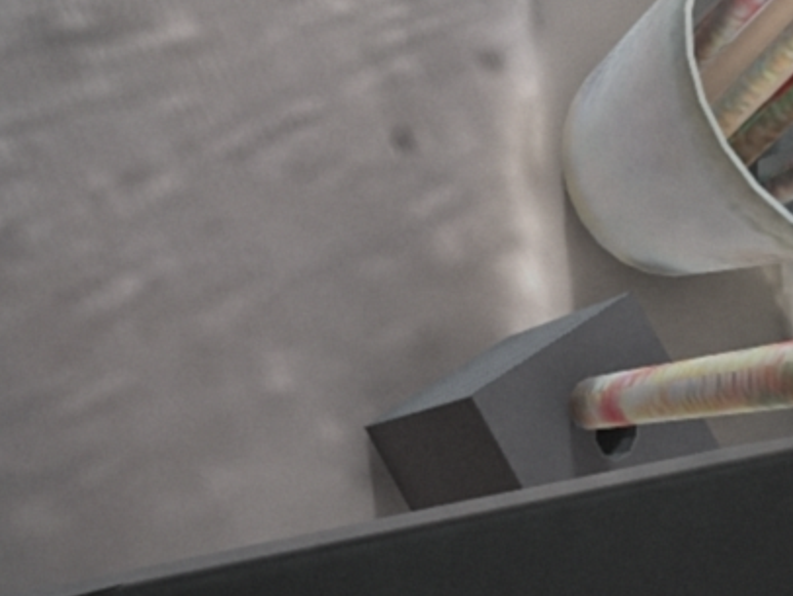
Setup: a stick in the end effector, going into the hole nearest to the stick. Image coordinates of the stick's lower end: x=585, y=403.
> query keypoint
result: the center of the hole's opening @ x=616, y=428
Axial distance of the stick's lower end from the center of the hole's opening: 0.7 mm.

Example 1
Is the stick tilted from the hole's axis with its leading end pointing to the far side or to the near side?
far side
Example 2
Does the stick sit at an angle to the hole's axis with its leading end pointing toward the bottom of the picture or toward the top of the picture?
up
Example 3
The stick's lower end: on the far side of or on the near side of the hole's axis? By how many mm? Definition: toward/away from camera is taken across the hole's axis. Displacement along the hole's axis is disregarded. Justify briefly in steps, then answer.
Leading end at x=585, y=403, hole at x=616, y=428
Gap along the axis ≈ 0.7 mm
Pushed straight in, it lands at x=583, y=404
Its miss has a component of 27.6 px to the near side
Scale that way ≈ 8.08 px/mm
Offset = 27.6 / 8.08 = 3.4 mm
Final answer: near side, 3.4 mm
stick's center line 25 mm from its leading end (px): x=672, y=391
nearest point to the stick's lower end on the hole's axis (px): x=618, y=428
